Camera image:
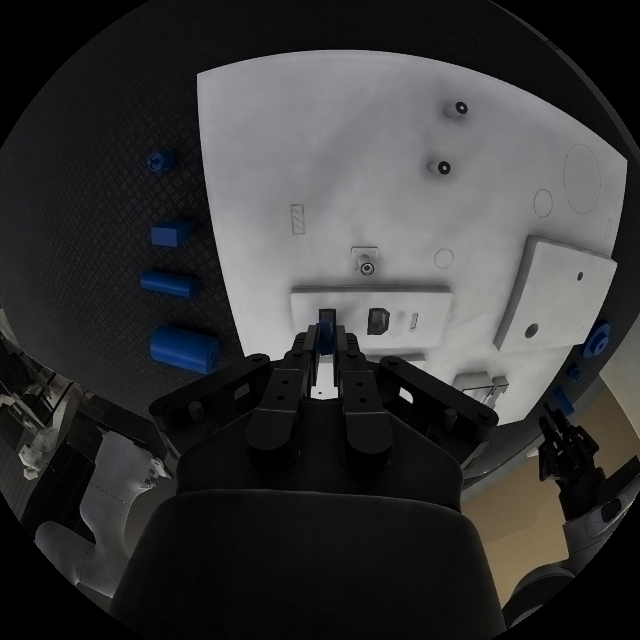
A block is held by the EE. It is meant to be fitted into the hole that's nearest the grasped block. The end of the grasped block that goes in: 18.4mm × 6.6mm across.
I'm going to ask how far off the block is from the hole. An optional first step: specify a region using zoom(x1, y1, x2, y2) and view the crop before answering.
zoom(270, 300, 370, 400)
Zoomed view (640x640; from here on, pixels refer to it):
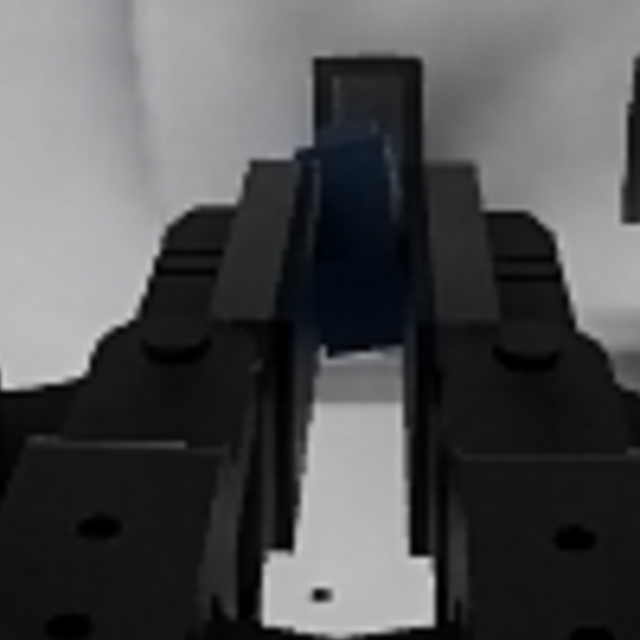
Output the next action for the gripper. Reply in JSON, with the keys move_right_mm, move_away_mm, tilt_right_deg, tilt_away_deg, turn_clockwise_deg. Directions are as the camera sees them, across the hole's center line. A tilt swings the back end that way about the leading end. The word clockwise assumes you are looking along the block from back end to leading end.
{"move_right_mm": 0.4, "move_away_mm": -0.1, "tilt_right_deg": 0, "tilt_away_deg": 15, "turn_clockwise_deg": 11}
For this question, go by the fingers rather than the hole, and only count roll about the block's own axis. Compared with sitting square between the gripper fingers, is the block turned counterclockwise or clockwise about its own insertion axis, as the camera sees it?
Counterclockwise
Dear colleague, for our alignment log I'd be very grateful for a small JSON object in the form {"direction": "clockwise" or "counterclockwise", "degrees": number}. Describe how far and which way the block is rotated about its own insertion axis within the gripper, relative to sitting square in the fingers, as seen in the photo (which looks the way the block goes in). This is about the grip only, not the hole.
{"direction": "counterclockwise", "degrees": 13.2}
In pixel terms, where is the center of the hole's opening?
[369, 147]
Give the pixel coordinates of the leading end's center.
[363, 200]
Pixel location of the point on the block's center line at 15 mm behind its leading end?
[361, 257]
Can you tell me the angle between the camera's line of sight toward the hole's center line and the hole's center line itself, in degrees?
35.2
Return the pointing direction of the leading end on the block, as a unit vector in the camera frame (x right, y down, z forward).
[0.04, -0.33, 0.94]
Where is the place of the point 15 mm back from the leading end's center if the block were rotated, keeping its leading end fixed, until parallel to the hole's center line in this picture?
[360, 290]
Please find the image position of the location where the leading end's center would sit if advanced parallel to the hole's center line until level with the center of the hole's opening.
[365, 148]
